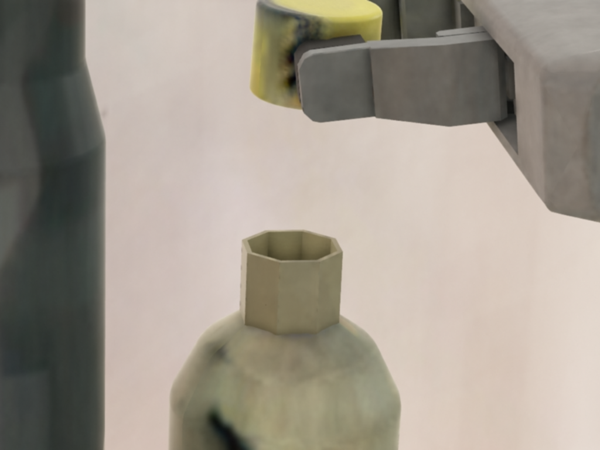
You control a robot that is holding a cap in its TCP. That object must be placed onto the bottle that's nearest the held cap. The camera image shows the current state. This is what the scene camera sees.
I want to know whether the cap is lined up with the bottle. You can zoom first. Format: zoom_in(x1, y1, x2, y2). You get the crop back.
zoom_in(80, 10, 430, 360)
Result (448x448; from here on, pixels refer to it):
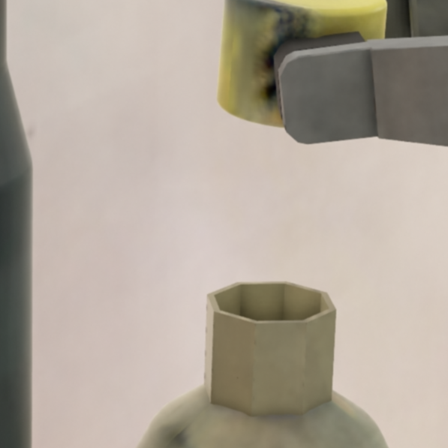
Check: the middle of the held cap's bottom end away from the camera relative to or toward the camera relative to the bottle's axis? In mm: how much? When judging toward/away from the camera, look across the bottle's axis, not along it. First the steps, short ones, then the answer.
Bottom at (297, 109), bottle at (271, 301)
Gap along the axis ≈ 42.6 mm
Pushed straight on, it lands at (288, 301)
Its miss has a component of 0.5 px away from the camera
Scale that way ≈ 1.56 px/mm
Offset = 0.5 / 1.56 = 0.3 mm
Final answer: 0.3 mm away
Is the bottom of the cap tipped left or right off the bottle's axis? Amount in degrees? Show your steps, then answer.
Bottom at (297, 109)
20 mm back along its center line: (304, 15)
If it were straight, that would be at (301, 15)
The difference has a component of 3.3 px right
At about 4.86 px/mm, that's 3.3 / 4.86 = 0.7 mm
Its rear end leans asin(0.7 / 20) = 2° that way, so its bottom points left
Final answer: 2° left
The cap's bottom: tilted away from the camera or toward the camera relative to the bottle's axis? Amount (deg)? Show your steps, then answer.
If it were straight, the cap would be seen about 75° from end-on
It's seen about 75° from end-on
Its rear end leans 75 - 75 = 0°
Final answer: 0°
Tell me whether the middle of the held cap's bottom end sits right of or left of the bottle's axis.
Right
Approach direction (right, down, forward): [-0.04, 0.95, 0.32]
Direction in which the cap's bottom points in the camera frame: [-0.07, 0.94, 0.33]
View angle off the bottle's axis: 70°
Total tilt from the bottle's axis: 2°
